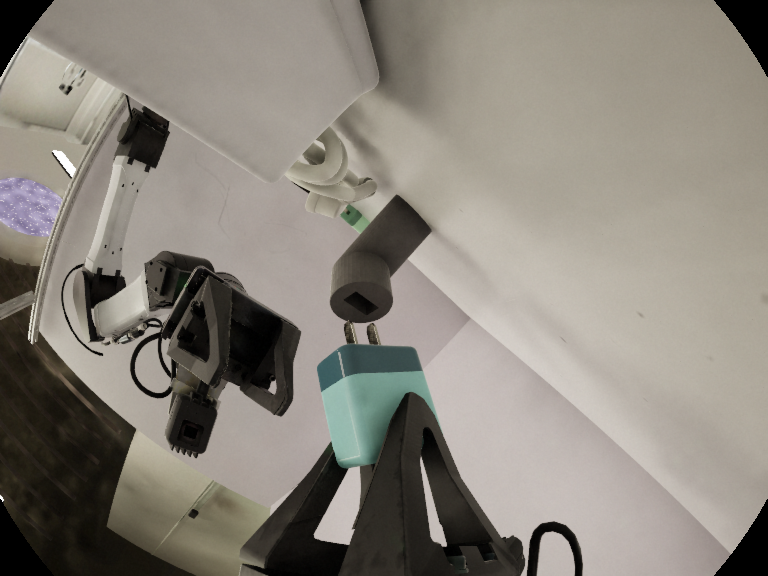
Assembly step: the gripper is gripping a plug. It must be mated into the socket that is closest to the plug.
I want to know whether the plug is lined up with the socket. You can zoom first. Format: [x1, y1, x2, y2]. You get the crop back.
[260, 250, 440, 430]
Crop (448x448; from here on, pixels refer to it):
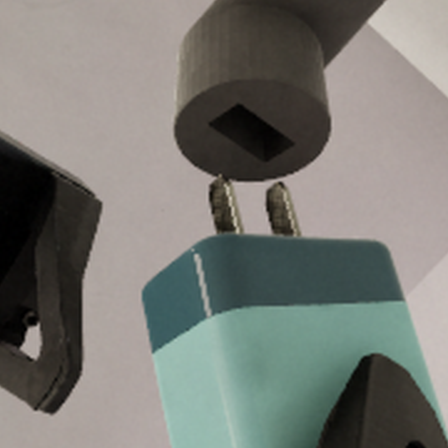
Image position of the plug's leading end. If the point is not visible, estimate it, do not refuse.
(246, 182)
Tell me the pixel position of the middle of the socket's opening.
(252, 134)
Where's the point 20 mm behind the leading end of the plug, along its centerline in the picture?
(271, 284)
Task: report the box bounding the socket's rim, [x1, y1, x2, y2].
[207, 102, 296, 163]
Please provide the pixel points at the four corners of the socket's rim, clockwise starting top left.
(207, 124), (239, 102), (296, 144), (264, 163)
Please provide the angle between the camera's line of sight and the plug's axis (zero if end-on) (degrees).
65
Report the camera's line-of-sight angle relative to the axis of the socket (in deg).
49
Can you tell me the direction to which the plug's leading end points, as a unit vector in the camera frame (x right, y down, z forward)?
[-0.25, -0.83, 0.50]
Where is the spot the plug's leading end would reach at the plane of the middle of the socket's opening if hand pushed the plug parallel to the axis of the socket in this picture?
(245, 143)
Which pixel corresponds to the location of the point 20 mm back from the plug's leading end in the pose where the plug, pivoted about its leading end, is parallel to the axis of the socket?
(250, 276)
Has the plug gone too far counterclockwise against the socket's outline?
Yes
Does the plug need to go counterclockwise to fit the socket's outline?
No
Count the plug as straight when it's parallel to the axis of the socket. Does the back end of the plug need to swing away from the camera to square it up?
No
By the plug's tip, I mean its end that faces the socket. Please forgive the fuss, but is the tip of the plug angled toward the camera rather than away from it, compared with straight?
Yes
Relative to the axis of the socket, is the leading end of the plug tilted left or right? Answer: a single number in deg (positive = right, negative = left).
-11
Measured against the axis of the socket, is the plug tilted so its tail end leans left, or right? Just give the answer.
right
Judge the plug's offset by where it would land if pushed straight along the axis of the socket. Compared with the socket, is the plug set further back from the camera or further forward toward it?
Further back
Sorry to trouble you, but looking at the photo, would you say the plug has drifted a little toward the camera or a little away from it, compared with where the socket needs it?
away
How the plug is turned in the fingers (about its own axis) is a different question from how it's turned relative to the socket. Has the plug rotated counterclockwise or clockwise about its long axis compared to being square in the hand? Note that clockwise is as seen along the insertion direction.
counterclockwise
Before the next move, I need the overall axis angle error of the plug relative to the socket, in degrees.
16
